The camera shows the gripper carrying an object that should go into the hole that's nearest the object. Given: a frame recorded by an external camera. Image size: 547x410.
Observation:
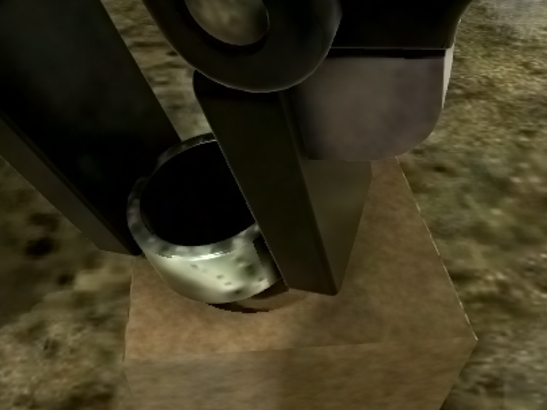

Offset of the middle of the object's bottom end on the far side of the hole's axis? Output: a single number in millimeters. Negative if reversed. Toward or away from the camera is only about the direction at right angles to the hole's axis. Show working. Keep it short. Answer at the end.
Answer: Leading end at [229, 237], hole at [249, 253]
Gap along the axis ≈ 4.6 mm
Pushed straight in, it lands at [230, 258]
Its miss has a component of 5.0 px toward the camera
Scale that way ≈ 4.4 px/mm
Offset = 5.0 / 4.4 = 1.1 mm
Final answer: -1.1

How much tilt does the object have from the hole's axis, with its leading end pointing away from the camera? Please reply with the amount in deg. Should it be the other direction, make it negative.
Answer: 7

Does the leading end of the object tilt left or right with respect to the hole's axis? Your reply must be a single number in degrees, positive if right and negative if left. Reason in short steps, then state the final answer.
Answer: Leading end at [229, 237]
10 mm back along its center line: [209, 192]
If it were straight, that would be at [227, 184]
The difference has a component of 17.7 px left
At about 7.28 px/mm, that's 17.7 / 7.28 = 2.4 mm
Its top leans asin(2.4 / 10) = 14° that way, so its leading end points right
Final answer: 14
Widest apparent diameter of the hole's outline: 153 px
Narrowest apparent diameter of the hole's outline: 108 px
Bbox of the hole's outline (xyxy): [172, 204, 325, 312]
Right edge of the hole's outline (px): [325, 252]
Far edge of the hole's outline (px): [248, 204]
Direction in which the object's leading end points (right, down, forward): [0.19, 0.55, 0.82]
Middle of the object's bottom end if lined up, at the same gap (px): [249, 232]
